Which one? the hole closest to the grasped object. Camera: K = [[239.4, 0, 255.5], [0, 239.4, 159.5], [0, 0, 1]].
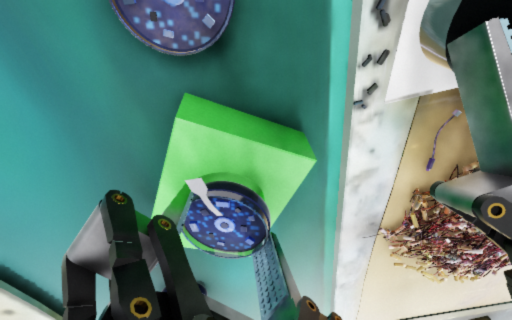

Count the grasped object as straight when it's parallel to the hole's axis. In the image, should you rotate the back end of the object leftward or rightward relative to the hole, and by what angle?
Rightward, 12°
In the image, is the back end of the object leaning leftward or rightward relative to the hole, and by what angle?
Leftward, 12°
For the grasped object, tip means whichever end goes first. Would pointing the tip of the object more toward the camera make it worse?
No
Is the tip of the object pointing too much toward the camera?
No
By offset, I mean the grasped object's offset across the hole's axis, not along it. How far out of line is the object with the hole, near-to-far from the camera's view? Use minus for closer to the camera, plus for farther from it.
-1.9 mm
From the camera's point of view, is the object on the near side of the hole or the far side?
The near side.
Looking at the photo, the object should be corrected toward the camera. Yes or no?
No
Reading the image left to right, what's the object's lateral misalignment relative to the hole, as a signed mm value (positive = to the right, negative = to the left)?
+4.7 mm
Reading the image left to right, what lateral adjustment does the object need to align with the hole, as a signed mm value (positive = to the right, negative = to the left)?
-4.7 mm
